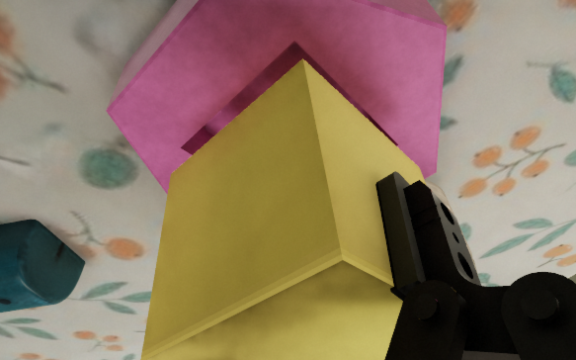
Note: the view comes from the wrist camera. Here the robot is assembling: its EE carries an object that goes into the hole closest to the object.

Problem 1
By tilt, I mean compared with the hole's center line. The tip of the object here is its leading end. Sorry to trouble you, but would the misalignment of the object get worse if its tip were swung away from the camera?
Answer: No
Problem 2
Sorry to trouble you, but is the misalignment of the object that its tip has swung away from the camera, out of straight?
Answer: No
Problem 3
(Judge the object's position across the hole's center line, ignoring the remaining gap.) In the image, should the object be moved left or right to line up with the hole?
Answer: Left
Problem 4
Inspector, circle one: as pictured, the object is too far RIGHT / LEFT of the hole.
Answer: Right
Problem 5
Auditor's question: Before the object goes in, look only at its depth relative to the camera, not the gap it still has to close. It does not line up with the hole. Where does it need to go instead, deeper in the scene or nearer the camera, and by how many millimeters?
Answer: Deeper in the scene, 9.0 mm
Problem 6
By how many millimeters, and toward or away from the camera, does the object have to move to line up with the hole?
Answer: 9.0 mm away from the camera.
